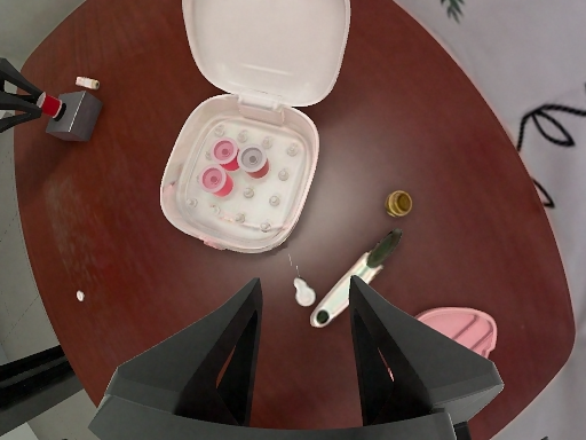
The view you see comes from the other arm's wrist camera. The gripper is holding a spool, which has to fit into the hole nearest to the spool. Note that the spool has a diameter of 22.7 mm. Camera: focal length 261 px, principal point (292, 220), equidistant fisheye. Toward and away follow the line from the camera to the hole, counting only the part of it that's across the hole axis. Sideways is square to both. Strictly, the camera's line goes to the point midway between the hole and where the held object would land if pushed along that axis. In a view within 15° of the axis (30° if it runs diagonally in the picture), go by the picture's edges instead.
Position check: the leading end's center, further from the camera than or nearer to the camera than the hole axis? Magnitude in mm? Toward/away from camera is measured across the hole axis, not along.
Can't tell exactly from this view: probably between 14.0 mm nearer and 0.0 mm. I'd look again from closer, or from another side.

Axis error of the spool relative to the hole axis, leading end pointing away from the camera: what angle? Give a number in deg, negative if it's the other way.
-7

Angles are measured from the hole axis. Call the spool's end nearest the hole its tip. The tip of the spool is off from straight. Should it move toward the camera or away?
away
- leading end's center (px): (57, 109)
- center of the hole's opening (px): (59, 112)
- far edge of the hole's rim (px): (56, 110)
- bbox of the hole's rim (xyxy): [53, 102, 66, 121]
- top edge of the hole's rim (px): (64, 103)
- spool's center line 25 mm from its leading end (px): (41, 102)
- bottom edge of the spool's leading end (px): (53, 118)
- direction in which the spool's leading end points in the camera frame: [0.20, 0.07, 0.98]
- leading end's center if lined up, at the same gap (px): (55, 109)
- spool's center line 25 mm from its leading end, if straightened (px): (43, 101)
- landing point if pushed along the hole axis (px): (61, 111)
